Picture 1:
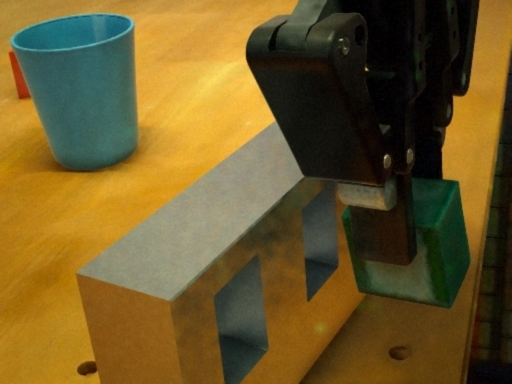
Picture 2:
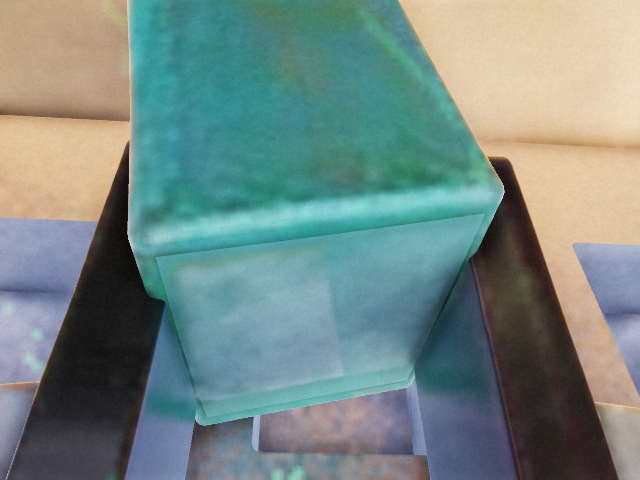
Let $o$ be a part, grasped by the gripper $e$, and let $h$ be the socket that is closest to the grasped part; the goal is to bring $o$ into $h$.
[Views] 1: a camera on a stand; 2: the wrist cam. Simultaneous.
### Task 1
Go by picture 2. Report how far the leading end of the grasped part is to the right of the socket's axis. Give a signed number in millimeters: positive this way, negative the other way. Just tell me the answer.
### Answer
-11.2

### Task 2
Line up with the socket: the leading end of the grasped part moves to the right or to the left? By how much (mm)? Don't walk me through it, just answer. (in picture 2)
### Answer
Right, 11.2 mm

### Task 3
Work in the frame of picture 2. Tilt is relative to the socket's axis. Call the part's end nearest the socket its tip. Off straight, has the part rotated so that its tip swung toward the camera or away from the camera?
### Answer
Away from the camera

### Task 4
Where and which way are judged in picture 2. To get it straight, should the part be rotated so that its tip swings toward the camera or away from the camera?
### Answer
Toward the camera

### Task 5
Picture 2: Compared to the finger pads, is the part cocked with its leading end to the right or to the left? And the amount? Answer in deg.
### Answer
Right, 1°

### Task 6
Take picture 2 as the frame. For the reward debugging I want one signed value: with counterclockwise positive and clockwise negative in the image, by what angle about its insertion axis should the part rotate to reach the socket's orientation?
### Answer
-12°

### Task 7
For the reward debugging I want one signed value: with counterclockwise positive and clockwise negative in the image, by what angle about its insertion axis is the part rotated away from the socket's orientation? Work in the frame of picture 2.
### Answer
12°

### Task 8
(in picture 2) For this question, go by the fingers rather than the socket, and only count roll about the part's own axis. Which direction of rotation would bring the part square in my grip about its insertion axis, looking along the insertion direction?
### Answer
Clockwise

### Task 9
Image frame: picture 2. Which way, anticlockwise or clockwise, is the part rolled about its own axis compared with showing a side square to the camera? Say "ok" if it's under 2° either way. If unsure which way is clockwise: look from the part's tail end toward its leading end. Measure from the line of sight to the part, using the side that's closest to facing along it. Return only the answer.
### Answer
Anticlockwise
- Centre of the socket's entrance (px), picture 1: (321, 240)
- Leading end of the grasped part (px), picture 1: (360, 233)
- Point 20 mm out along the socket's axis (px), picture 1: (368, 250)
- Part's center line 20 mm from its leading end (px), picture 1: (408, 239)
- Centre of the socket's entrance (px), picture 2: (347, 325)
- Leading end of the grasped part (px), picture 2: (280, 276)
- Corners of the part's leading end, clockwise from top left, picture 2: (178, 188), (339, 170), (412, 390), (196, 432)
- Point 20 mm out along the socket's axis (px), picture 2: (363, 244)
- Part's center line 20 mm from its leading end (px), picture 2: (280, 181)
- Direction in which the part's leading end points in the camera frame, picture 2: [-0.06, 0.62, 0.79]
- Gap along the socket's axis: 11.8 mm
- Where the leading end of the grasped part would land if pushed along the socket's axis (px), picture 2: (279, 321)
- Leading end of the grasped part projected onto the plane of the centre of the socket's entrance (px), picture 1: (333, 227)

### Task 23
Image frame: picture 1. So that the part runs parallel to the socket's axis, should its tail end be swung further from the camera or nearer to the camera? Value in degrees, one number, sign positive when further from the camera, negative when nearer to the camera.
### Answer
2

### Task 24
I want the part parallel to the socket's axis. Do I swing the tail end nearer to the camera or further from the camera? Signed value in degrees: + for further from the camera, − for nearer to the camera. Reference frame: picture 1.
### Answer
2
